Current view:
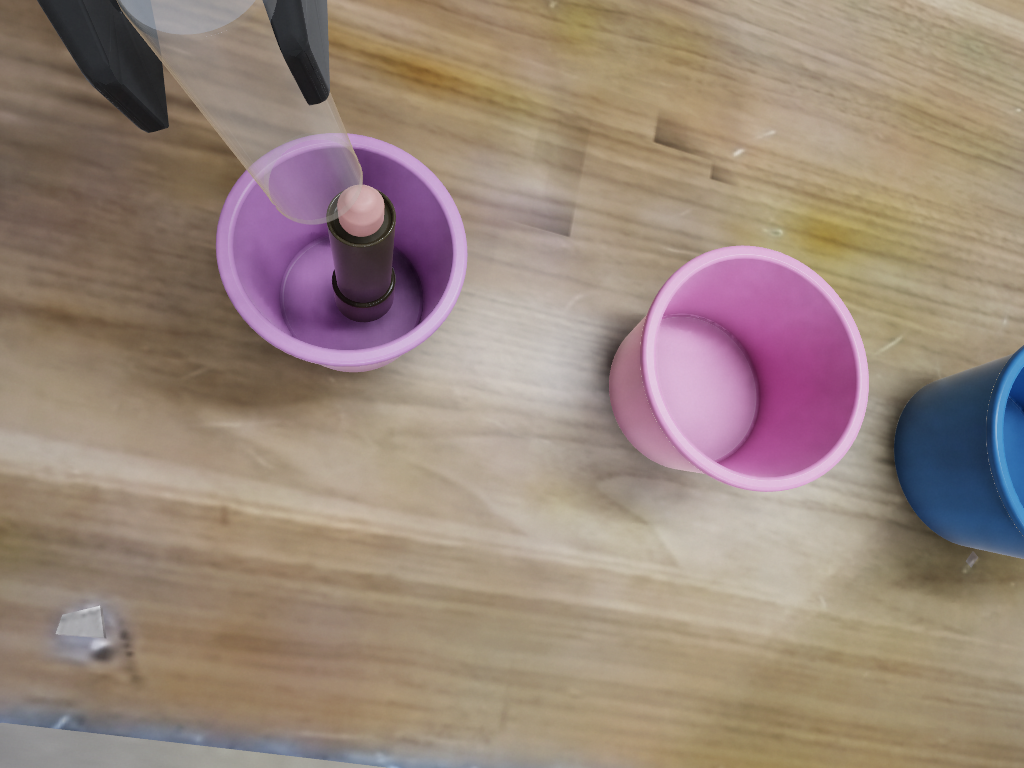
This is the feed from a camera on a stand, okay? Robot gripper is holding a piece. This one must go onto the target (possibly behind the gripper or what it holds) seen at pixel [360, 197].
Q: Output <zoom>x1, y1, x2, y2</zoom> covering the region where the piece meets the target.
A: <zoom>210, 60, 420, 270</zoom>
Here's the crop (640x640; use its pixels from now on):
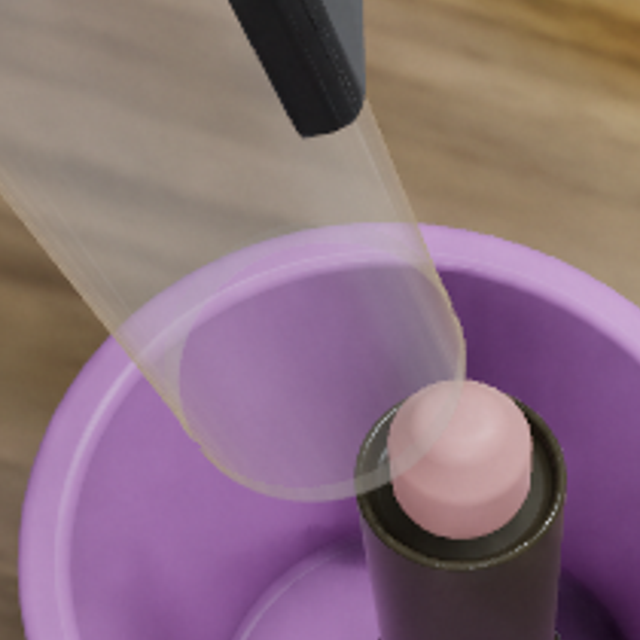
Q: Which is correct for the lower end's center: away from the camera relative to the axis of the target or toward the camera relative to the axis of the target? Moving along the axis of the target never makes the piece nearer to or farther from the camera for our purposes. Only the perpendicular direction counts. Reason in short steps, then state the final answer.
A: Lower end at [322, 370], target at [459, 417]
Gap along the axis ≈ 1.7 mm
Pushed straight on, it lands at [325, 382]
Its miss has a component of 44.8 px away from the camera
Scale that way ≈ 13.14 px/mm
Offset = 44.8 / 13.14 = 3.4 mm
=> away
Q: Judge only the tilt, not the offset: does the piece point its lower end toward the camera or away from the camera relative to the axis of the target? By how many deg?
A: away, 1 degree
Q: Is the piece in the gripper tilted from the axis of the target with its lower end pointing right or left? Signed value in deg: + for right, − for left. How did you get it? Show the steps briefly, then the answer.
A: Lower end at [322, 370]
30 mm back along its center line: [176, 133]
If it were straight, that would be at [267, 113]
The difference has a component of 94.4 px left
At about 18.92 px/mm, that's 94.4 / 18.92 = 5.0 mm
Its back end leans asin(5.0 / 30) = 10° that way, so its lower end points right
=> 10
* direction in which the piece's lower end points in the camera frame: [-0.04, 0.12, 0.99]
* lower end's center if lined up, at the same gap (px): [458, 406]
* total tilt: 10 degrees
